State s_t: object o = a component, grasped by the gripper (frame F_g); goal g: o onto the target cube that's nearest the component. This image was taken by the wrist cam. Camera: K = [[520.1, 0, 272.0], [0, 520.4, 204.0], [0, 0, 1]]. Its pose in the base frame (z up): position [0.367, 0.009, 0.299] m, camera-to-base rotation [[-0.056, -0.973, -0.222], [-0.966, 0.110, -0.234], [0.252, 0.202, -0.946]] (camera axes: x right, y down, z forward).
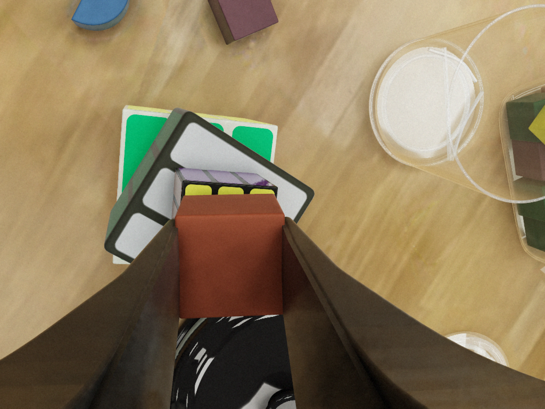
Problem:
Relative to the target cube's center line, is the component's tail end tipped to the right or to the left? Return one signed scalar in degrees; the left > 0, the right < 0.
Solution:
9
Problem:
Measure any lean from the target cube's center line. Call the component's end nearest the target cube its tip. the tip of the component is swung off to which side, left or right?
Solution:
right
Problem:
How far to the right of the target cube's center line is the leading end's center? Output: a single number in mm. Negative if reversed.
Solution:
0
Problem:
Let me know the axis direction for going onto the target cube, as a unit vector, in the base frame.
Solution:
[0.00, 0.00, -1.00]
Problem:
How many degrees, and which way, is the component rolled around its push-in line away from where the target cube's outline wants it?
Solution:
7° counterclockwise.
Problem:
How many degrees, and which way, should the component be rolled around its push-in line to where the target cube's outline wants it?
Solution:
7° clockwise.
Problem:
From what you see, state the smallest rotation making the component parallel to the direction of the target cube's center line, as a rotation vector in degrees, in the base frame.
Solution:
[9, -1, 0]
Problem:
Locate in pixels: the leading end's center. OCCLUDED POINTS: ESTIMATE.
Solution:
(230, 238)
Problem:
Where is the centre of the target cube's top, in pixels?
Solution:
(227, 231)
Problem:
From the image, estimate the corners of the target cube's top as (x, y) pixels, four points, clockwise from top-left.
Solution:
(182, 180), (278, 186), (268, 277), (175, 276)
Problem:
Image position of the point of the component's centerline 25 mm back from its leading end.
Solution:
(231, 266)
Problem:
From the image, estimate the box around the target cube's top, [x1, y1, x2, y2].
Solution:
[175, 180, 278, 277]
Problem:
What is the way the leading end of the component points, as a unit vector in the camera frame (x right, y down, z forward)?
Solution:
[-0.09, -0.21, 0.97]
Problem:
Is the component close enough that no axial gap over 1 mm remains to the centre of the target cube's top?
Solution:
no
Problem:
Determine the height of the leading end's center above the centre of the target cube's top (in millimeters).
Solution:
7 mm
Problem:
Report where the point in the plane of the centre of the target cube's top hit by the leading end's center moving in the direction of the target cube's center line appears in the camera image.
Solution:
(225, 231)
